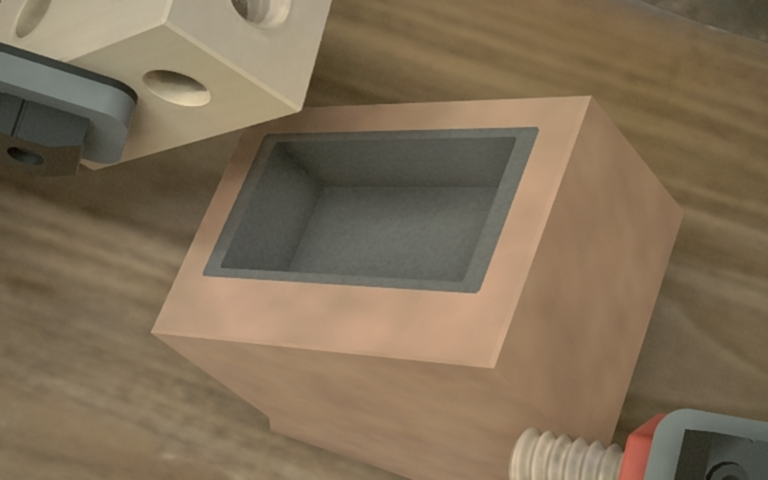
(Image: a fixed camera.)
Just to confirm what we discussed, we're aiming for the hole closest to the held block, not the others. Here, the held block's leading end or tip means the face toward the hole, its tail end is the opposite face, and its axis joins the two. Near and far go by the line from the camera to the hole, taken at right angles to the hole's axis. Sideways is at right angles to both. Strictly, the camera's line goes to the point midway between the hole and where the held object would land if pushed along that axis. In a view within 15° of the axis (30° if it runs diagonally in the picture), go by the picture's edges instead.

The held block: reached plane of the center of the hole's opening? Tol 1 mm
no
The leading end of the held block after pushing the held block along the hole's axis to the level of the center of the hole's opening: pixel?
(335, 187)
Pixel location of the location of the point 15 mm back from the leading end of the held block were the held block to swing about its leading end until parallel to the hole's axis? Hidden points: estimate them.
(158, 23)
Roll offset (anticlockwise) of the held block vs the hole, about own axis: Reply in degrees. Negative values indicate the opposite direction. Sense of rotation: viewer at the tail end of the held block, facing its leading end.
5
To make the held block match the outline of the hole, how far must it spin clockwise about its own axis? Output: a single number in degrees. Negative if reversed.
5
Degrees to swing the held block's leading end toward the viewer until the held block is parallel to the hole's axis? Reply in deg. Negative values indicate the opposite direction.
-4
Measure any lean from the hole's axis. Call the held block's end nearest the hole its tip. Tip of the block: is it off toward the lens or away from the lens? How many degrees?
Toward the lens, 4°
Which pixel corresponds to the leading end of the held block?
(212, 73)
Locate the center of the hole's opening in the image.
(361, 205)
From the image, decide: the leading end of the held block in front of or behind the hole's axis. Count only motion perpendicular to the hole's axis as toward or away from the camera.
behind
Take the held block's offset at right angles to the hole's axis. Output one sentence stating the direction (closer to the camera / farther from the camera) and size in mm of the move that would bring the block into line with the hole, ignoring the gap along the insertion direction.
Move it 10 mm closer to the camera.
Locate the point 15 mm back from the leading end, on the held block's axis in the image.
(147, 32)
